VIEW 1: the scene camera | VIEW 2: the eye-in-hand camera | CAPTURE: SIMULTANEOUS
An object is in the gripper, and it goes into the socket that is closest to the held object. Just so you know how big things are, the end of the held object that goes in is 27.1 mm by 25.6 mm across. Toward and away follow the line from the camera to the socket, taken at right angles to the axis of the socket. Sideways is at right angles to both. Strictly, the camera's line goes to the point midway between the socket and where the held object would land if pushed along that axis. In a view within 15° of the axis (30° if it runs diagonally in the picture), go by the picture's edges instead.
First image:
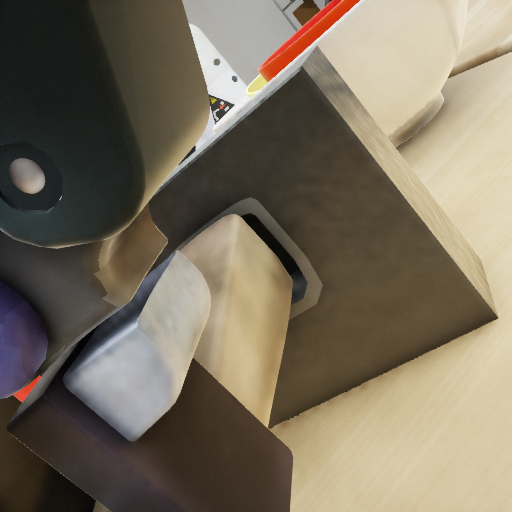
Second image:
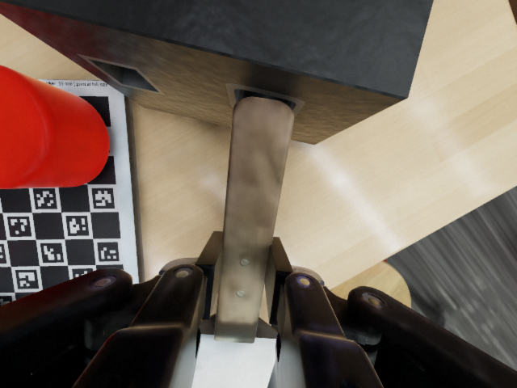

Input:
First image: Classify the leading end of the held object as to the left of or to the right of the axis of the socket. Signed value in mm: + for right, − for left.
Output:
-3.4

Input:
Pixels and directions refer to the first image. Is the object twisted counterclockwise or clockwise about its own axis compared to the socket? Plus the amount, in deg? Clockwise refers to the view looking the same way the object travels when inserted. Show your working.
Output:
Across its leading end, its midline runs from (202, 230) to (268, 301)
Matched to the socket, that would run from (202, 230) to (268, 301)
So it's rolled about 0°
So: 0 deg

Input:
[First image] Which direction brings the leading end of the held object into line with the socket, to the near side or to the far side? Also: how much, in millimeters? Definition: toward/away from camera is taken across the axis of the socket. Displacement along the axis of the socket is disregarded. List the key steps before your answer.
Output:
The first image: leading end at (236, 267), socket at (246, 274)
The second image: leading end at (263, 108), socket at (263, 108)
Let g be the gap along the axis, d the offset away from the first image's camera, and s the offset to the right in the first image
s ≈ -3.4 mm
In the first image it looks -0.8 mm out along the axis: 0.55 g + 0.83 d + 0.02 s = -0.8
In the second image it looks -0.1 mm out along the axis: 0.93 g + 0.16 d + 0.33 s = -0.1
Solving: g = 1.4 mm, d = -1.8 mm
So: Far side, 1.8 mm

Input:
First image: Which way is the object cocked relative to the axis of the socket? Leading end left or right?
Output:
Left

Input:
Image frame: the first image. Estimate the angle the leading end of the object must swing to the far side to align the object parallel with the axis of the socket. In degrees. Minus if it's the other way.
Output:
-4
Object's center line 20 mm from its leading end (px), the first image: (220, 307)
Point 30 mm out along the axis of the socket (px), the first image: (216, 343)
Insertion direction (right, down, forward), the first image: [0.21, -0.48, 0.85]
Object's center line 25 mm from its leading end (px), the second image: (257, 161)
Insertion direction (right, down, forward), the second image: [0.20, -0.98, -0.08]
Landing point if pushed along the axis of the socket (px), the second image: (264, 105)
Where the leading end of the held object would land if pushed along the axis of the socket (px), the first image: (237, 264)

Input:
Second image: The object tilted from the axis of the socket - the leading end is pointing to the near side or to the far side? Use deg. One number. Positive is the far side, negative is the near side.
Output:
0
